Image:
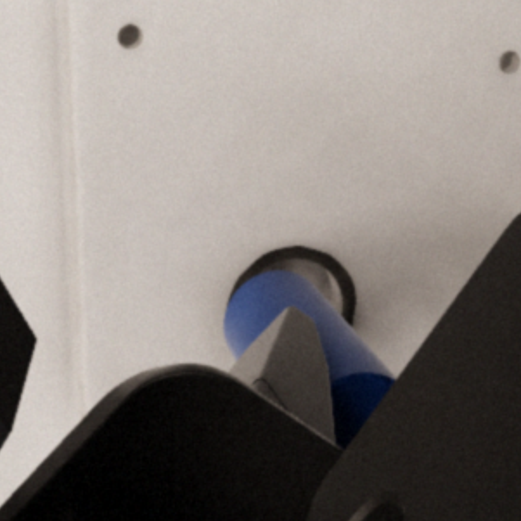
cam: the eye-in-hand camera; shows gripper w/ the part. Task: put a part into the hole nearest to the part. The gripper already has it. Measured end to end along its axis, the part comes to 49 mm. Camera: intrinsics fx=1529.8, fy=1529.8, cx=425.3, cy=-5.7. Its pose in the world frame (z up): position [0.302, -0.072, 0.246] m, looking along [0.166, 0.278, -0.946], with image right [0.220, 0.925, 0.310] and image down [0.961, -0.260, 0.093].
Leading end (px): (274, 320)
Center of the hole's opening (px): (291, 311)
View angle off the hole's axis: 21°
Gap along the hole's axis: 6.7 mm
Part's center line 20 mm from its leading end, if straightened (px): (305, 362)
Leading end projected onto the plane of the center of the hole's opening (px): (265, 308)
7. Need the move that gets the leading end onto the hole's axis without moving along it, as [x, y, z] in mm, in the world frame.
[1.8, 3.8, 0.0]
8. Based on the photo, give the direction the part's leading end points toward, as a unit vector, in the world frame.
[0.00, 0.00, -1.00]
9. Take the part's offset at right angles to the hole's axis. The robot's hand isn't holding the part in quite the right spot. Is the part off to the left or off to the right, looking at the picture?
It's off to the left.
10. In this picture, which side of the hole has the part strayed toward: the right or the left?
It has strayed toward the left.
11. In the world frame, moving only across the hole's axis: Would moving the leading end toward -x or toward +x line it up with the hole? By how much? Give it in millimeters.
1.8 mm +x
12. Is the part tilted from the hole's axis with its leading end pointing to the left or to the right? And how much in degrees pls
0°
